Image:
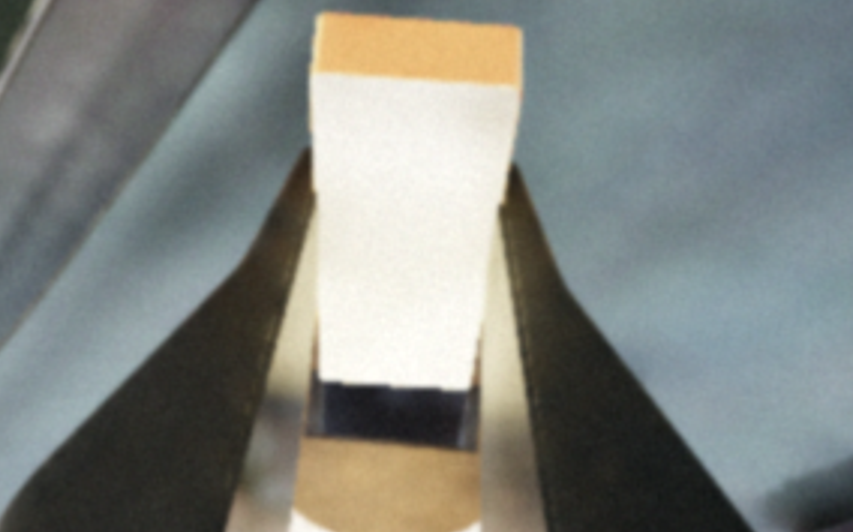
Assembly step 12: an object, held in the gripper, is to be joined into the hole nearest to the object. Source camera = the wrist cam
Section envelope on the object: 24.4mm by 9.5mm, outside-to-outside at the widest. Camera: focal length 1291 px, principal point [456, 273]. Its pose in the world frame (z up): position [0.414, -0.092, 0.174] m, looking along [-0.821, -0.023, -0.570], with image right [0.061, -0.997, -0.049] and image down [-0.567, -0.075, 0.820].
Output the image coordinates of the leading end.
[396, 360]

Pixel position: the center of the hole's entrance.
[393, 410]

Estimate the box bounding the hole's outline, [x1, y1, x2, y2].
[316, 375, 468, 446]

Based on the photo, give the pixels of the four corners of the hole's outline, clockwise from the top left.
[324, 375], [468, 389], [465, 446], [316, 433]

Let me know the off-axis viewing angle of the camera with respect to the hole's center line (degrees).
29

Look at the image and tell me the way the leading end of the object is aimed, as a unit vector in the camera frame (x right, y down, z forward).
[-0.07, 0.54, 0.84]

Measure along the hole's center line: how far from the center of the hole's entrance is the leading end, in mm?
25.4 mm

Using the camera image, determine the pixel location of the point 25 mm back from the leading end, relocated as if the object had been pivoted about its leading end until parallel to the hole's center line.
[404, 274]

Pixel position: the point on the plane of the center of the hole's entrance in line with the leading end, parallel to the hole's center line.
[389, 431]

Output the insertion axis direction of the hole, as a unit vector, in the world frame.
[-1.00, 0.03, 0.00]

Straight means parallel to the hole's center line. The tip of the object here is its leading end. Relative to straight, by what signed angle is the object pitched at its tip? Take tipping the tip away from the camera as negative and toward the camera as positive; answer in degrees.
-2°

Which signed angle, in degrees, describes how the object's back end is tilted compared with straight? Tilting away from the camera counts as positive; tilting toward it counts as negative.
-2°

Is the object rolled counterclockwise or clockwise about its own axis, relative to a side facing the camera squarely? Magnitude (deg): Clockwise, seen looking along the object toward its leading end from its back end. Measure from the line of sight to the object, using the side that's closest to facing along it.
1° counterclockwise

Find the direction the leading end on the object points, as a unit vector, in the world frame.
[-1.00, 0.01, -0.03]

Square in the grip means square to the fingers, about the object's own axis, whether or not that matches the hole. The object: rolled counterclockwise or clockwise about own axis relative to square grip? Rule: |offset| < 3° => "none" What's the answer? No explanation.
none

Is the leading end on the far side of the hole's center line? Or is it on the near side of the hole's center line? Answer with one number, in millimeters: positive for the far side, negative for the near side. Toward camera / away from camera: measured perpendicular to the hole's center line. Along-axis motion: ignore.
-4.3

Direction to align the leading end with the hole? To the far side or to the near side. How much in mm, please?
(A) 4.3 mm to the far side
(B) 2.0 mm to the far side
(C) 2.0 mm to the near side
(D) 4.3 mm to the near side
A

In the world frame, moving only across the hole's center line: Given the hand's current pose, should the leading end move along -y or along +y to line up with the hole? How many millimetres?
0.5 mm -y

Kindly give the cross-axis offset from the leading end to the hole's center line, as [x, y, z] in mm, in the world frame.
[0.0, -0.5, -4.3]
